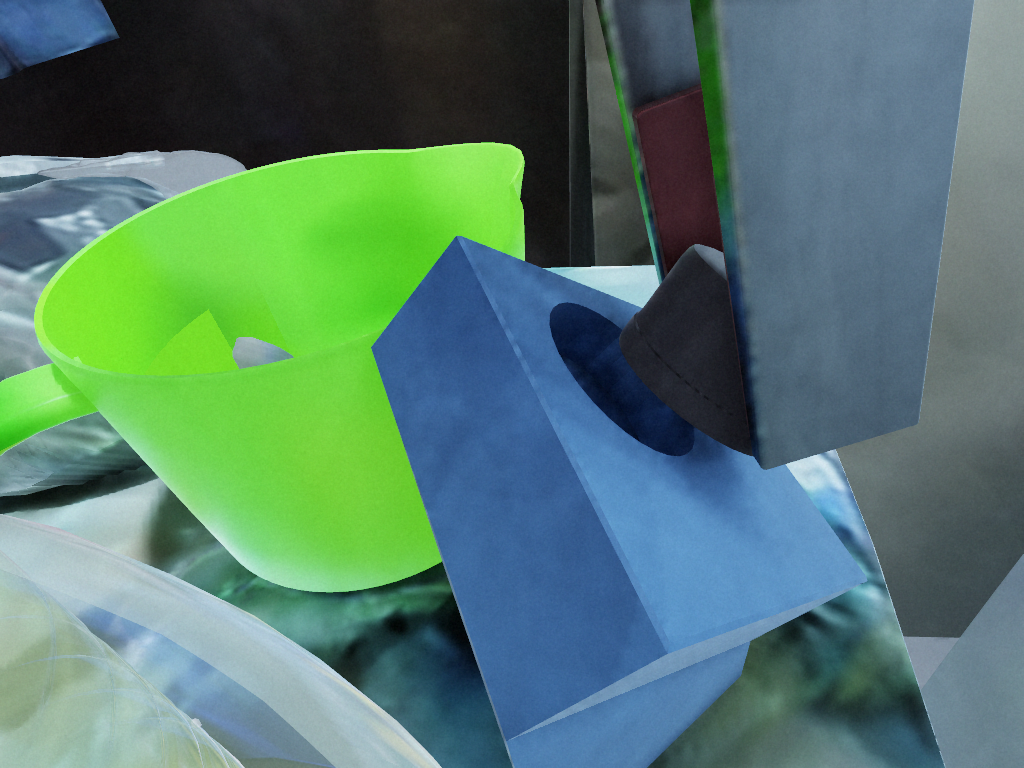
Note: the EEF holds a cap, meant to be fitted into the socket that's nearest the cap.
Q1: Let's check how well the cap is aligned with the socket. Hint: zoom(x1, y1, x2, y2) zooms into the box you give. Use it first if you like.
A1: zoom(490, 160, 900, 570)
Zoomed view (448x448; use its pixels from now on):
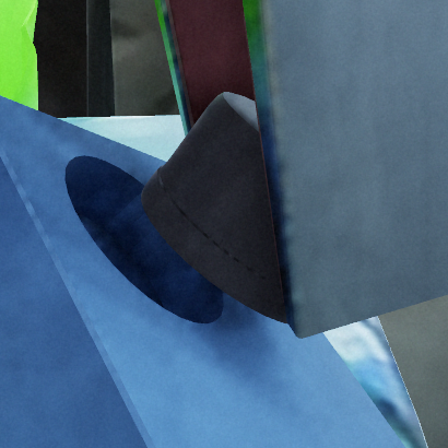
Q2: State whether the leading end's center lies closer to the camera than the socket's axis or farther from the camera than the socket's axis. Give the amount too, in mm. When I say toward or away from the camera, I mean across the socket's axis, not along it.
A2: farther, 5.3 mm
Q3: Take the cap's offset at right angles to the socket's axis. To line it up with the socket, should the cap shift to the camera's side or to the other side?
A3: the camera's side
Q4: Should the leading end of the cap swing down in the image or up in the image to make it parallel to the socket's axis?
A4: up
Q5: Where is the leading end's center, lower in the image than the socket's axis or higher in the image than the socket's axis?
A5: lower
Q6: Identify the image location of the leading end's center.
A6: (227, 250)
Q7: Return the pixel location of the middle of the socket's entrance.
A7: (147, 234)
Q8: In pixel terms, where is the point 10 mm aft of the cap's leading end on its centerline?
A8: (268, 202)
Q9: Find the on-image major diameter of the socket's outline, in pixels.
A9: 217 px
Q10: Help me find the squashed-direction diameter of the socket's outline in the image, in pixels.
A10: 79 px
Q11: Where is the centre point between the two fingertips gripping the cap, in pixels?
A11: (306, 218)
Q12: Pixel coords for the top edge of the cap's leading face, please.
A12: (145, 186)
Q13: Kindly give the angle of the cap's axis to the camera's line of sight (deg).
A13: 73 degrees
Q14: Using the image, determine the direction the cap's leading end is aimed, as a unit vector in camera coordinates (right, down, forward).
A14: [-0.49, 0.75, 0.45]
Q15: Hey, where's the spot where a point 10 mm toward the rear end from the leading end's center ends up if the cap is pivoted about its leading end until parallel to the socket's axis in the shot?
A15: (276, 210)
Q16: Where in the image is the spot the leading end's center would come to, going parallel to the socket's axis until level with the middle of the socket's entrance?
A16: (198, 274)
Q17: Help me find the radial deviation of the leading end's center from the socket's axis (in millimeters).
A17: 11.5 mm
